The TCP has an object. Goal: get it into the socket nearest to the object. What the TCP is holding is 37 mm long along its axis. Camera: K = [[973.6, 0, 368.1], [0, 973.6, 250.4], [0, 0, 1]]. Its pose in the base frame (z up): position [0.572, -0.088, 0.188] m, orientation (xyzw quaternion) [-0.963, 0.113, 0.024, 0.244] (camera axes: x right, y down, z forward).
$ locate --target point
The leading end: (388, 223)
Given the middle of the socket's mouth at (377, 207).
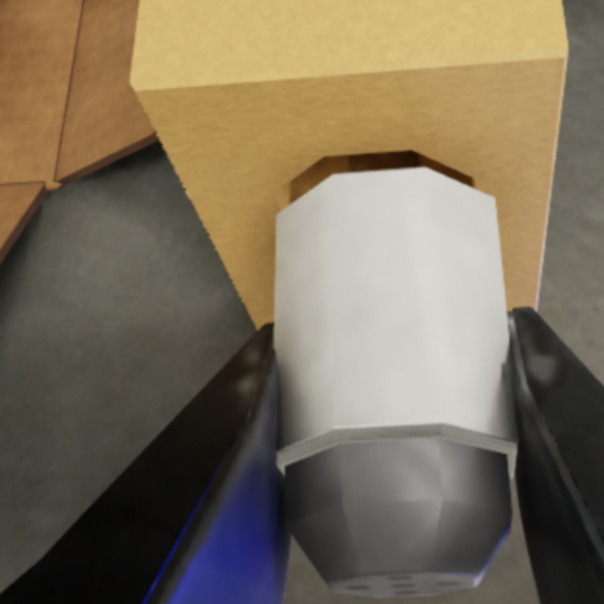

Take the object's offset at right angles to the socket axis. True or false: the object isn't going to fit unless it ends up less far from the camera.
False
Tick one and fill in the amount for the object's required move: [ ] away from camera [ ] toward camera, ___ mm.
Away from camera, 9.1 mm
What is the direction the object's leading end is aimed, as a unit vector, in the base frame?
[0.18, 0.98, 0.00]
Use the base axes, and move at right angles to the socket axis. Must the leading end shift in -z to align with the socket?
yes
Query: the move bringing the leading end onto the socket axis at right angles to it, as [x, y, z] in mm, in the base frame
[-1.8, 0.3, -9.0]
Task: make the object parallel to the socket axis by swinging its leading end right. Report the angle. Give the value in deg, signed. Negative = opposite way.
0
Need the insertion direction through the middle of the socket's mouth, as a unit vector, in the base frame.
[0.19, 0.98, 0.00]
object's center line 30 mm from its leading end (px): (399, 507)
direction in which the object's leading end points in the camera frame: [-0.03, -0.88, 0.47]
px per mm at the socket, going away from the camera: 4.3
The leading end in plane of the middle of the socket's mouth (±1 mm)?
no
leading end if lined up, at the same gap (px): (379, 262)
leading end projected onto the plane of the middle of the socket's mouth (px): (386, 165)
